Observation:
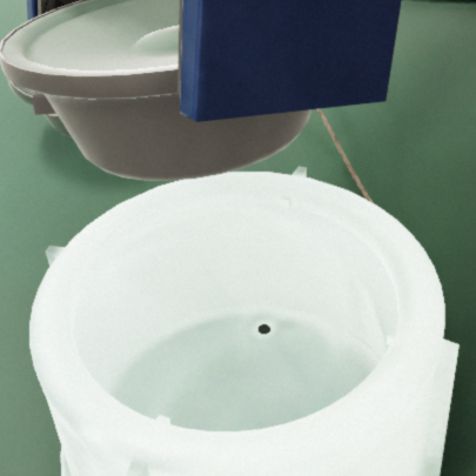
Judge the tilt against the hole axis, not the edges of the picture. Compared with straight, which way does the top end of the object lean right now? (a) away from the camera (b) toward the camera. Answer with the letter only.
a
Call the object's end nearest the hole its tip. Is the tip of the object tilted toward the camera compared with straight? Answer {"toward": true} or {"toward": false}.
{"toward": true}
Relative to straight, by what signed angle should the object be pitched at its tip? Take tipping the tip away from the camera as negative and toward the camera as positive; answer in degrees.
-12°
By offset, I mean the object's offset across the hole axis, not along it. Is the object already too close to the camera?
No
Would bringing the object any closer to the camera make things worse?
No
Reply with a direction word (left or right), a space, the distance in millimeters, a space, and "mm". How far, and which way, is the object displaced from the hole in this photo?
left 3 mm
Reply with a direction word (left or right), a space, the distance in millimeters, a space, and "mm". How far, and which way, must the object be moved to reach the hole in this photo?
right 3 mm
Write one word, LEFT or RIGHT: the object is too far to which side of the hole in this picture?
LEFT
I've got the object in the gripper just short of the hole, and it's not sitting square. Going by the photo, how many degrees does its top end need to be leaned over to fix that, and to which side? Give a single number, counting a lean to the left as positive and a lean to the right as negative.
-2°
